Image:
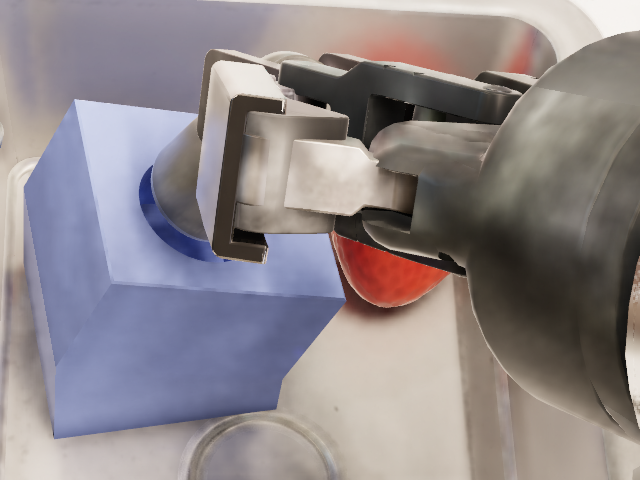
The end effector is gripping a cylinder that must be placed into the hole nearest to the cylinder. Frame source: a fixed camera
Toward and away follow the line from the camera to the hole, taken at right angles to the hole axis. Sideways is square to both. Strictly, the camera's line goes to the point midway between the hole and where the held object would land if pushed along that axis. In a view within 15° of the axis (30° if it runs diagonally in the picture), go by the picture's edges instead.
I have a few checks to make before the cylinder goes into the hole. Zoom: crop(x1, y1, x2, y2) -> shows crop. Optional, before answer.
crop(50, 50, 310, 310)
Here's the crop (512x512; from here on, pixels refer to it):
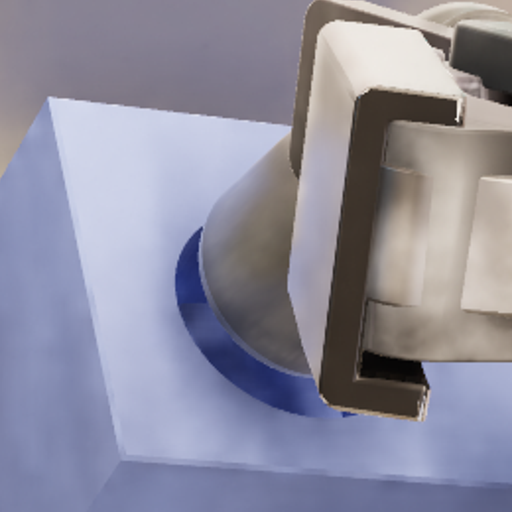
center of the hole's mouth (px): (293, 312)
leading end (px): (292, 280)
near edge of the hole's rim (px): (241, 389)
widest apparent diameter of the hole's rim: 255 px
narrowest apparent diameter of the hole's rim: 181 px
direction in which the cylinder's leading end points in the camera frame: [-0.52, 0.39, 0.77]
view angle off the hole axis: 45°
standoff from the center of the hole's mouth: 5.2 mm

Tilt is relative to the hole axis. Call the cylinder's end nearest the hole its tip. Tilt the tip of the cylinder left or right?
Right

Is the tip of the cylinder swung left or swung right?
It's swung left.

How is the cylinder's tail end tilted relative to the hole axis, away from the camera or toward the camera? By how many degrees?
8° toward

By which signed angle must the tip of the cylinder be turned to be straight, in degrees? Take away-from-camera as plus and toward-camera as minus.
-8°
